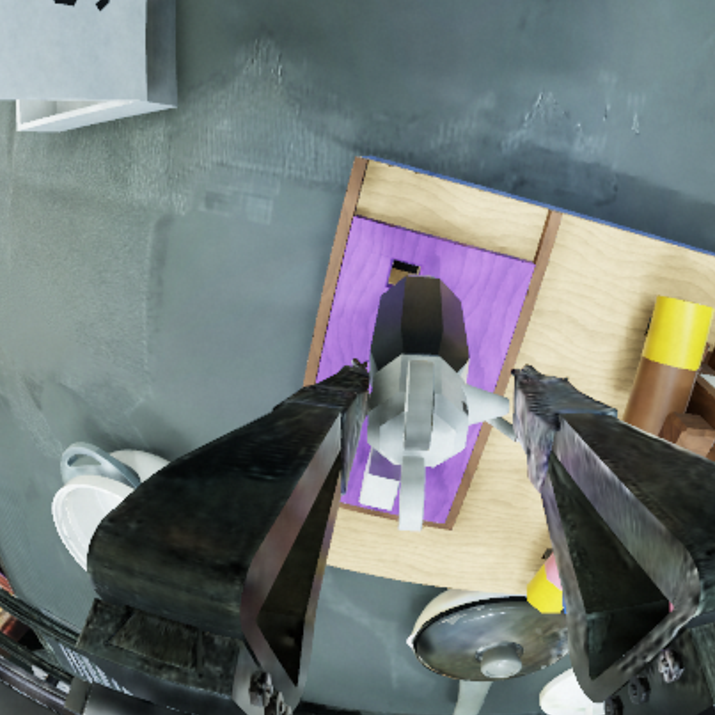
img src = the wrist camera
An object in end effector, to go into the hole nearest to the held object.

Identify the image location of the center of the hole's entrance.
x=403, y=277
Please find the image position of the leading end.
x=420, y=283
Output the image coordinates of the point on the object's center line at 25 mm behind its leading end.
x=419, y=314
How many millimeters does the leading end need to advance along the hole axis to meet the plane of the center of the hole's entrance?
Can't tell exactly from nearly end-on: about 0 to 20 mm. A side view would settle it.
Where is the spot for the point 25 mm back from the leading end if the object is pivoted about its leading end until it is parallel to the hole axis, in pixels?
x=419, y=304
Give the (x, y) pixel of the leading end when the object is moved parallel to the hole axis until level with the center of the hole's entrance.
x=421, y=277
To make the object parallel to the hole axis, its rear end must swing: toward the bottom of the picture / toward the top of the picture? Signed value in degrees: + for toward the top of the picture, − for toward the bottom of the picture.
8
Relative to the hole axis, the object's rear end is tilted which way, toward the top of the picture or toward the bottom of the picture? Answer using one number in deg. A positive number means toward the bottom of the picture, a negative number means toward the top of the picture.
8
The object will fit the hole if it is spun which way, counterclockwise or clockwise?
clockwise
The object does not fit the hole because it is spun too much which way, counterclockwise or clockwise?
counterclockwise
